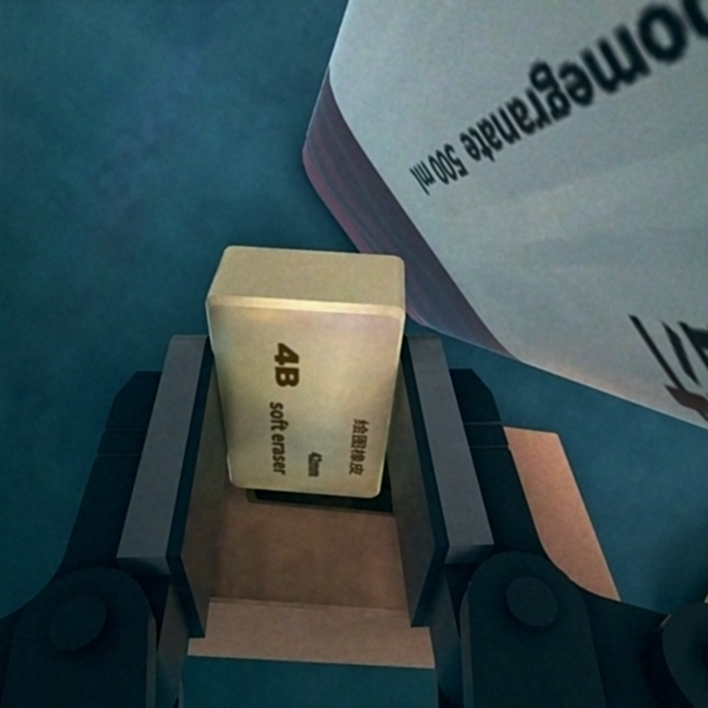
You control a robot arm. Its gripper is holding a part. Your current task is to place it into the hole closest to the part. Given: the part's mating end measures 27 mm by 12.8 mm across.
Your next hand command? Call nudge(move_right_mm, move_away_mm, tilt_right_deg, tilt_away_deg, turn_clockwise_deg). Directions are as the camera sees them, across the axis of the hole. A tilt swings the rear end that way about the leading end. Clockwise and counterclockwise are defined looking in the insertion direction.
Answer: nudge(5.8, 5.7, 10, 4, -5)

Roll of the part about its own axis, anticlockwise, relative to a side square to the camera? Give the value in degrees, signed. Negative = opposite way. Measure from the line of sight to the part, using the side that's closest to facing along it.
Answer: -6.7

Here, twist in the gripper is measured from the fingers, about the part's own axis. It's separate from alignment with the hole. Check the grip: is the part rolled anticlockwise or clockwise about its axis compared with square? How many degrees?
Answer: 6.6 degrees clockwise

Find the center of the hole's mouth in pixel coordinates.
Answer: [339, 468]

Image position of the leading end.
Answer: [308, 467]

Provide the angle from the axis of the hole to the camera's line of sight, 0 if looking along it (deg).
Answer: 39.3

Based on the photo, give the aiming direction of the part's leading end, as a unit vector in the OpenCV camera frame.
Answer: [-0.04, 0.73, 0.68]

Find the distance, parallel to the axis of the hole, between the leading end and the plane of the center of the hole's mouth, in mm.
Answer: 4.4 mm

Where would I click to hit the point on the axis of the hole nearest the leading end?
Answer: [344, 454]

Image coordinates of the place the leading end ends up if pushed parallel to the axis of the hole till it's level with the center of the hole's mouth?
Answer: [304, 481]

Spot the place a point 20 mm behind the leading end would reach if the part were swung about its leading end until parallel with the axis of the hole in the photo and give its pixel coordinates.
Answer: [329, 393]
